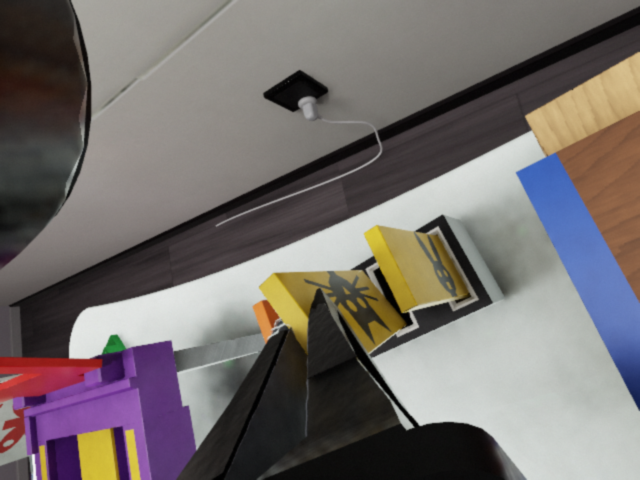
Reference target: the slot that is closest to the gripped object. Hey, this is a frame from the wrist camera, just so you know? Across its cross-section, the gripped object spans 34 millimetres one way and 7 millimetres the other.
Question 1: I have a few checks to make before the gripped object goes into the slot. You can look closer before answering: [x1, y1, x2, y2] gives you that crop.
[130, 120, 450, 440]
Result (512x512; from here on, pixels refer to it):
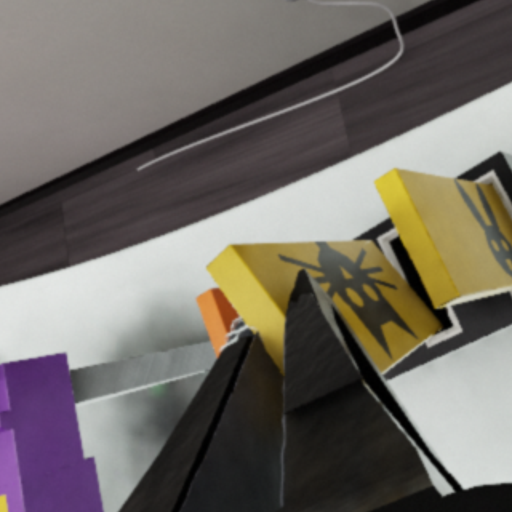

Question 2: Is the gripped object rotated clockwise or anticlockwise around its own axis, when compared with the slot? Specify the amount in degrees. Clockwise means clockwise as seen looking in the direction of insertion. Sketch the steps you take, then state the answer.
Across its leading end, its midline runs from (362, 246) to (435, 333)
Matched to the slot, that would run from (372, 239) to (424, 340)
So it's rolled about 13° anticlockwise
Answer: 13° anticlockwise

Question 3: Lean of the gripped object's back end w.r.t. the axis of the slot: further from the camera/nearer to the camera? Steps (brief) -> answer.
Leading end at (397, 288)
50 mm back along its center line: (347, 305)
If it were straight, that would be at (305, 304)
The difference has a component of 38.5 px nearer to the camera
At about 3.52 px/mm, that's 38.5 / 3.52 = 10.9 mm
Its back end leans asin(10.9 / 50) = 13° that way, so its leading end points further from the camera
Answer: nearer

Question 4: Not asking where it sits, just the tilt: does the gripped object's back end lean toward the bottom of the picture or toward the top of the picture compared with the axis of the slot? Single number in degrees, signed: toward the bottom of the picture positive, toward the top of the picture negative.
2

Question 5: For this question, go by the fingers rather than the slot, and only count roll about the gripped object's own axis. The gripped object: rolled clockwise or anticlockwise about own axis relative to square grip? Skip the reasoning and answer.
anticlockwise

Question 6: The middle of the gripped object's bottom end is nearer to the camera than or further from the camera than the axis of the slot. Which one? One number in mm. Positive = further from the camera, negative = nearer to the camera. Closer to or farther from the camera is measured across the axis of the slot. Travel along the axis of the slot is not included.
-5.0

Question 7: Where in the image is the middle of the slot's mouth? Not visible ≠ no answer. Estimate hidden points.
(418, 282)

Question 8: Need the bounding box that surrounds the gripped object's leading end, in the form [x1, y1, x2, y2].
[354, 239, 443, 340]

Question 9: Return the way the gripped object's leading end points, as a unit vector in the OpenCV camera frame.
[0.37, 0.06, 0.93]

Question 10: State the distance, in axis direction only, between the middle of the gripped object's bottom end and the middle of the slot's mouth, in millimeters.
25.6

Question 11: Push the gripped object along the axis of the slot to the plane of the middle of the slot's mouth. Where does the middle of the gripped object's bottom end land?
(432, 283)
